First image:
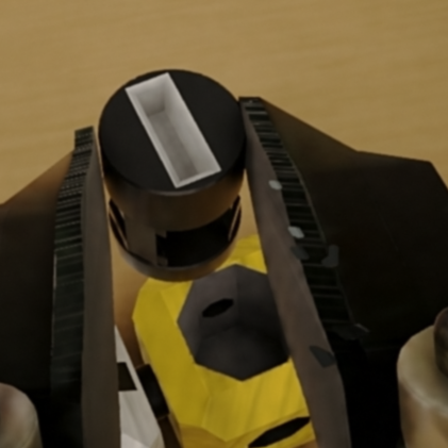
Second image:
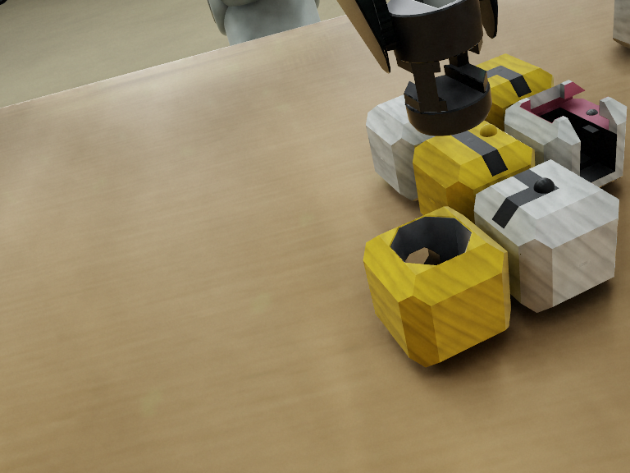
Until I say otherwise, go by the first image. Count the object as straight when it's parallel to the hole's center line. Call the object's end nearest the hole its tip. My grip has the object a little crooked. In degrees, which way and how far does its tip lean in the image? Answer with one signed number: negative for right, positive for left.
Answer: 3.0°

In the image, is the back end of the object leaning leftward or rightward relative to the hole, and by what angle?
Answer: Rightward, 3.0°

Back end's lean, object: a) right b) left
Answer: a

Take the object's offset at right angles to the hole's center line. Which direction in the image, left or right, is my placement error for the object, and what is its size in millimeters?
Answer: Left, 7.6 mm

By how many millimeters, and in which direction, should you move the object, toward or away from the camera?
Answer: 0.7 mm toward the camera
